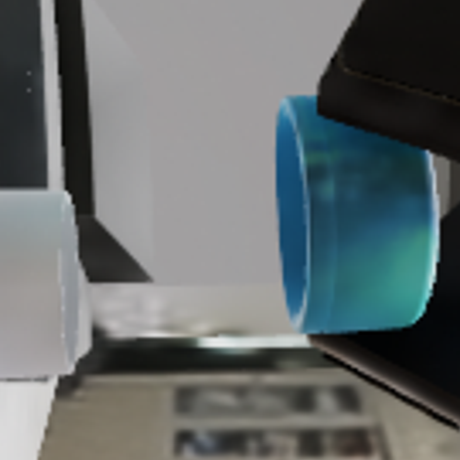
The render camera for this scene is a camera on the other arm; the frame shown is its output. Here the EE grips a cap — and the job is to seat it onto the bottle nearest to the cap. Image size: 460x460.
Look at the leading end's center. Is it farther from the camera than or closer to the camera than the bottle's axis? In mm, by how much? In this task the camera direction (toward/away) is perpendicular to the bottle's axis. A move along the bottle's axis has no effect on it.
Can't tell exactly from this view: probably between 15 mm closer and 3 mm farther. I'd look again from closer, or from another side.

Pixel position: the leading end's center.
(290, 215)

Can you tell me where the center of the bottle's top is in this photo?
(71, 282)

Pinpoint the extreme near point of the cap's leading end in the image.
(308, 210)

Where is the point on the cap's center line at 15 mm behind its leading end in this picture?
(395, 210)

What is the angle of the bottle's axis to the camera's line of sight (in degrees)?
84.1°

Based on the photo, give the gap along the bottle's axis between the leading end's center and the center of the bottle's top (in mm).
31 mm

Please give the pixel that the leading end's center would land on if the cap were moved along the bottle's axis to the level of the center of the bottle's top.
(69, 221)

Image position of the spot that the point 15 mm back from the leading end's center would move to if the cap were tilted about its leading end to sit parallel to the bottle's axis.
(396, 212)
